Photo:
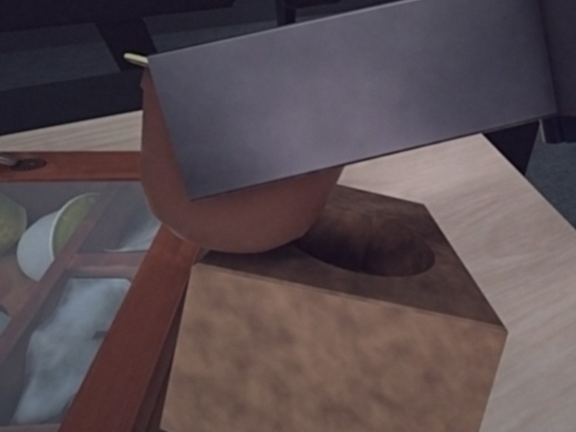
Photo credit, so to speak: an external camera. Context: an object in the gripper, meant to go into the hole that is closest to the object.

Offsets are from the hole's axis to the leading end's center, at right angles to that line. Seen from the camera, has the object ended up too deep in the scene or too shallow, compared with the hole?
Too shallow

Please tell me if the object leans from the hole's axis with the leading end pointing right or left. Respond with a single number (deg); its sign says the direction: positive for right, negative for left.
-3

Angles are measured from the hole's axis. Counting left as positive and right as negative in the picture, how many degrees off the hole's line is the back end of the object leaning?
-3°

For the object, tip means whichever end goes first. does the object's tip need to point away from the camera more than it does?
yes

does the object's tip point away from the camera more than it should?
no

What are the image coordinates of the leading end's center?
[227, 236]

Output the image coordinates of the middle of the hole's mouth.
[359, 236]

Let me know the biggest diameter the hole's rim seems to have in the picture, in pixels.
158 px

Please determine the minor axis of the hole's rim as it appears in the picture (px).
58 px

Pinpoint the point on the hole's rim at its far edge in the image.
[354, 211]

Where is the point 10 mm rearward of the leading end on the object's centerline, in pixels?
[238, 196]

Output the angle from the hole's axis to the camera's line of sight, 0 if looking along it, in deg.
70 deg

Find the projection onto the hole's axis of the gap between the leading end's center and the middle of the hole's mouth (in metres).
0.002 m

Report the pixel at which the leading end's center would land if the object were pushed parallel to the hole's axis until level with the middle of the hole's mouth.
[225, 244]

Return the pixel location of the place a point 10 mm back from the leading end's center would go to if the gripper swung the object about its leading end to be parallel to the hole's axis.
[235, 196]
